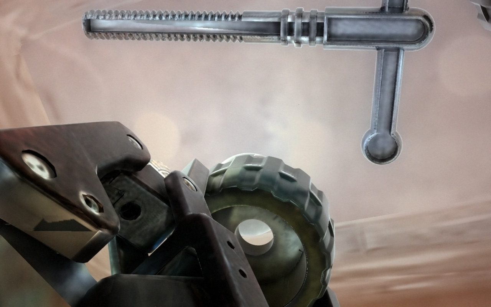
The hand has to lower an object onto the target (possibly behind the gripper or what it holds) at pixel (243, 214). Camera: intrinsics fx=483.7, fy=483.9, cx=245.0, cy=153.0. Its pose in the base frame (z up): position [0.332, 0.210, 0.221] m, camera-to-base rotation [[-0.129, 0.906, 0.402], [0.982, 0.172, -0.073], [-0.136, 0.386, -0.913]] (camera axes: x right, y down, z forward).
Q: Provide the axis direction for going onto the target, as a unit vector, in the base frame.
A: [0.00, 0.00, -1.00]

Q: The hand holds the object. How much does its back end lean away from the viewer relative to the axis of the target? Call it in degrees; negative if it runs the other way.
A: -7

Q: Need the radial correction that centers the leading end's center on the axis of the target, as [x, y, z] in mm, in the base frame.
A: [-1.0, -6.7, 0.0]

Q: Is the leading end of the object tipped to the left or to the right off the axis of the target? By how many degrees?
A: 3 deg right

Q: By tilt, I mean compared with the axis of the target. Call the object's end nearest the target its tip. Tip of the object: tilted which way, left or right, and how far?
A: 3° to the right
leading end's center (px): [257, 227]
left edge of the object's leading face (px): [184, 207]
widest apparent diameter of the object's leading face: 152 px
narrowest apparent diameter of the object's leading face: 138 px
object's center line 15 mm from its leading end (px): [251, 243]
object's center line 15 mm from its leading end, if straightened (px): [252, 248]
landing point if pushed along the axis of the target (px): [258, 219]
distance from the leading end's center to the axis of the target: 6.8 mm
